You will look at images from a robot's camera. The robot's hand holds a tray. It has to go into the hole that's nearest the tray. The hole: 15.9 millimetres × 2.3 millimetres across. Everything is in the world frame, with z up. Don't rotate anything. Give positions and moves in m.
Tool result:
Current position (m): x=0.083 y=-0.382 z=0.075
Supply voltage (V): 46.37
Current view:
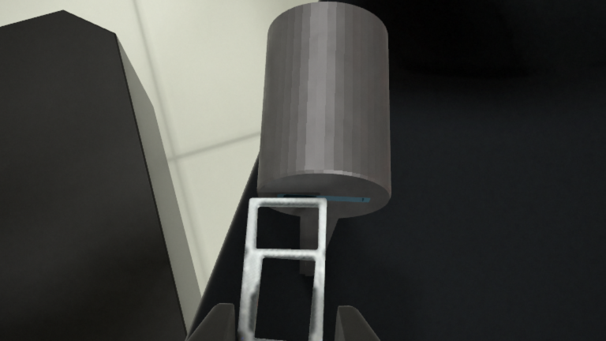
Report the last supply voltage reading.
46.37 V
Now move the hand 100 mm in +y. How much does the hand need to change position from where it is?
x=0.000 y=0.100 z=0.000
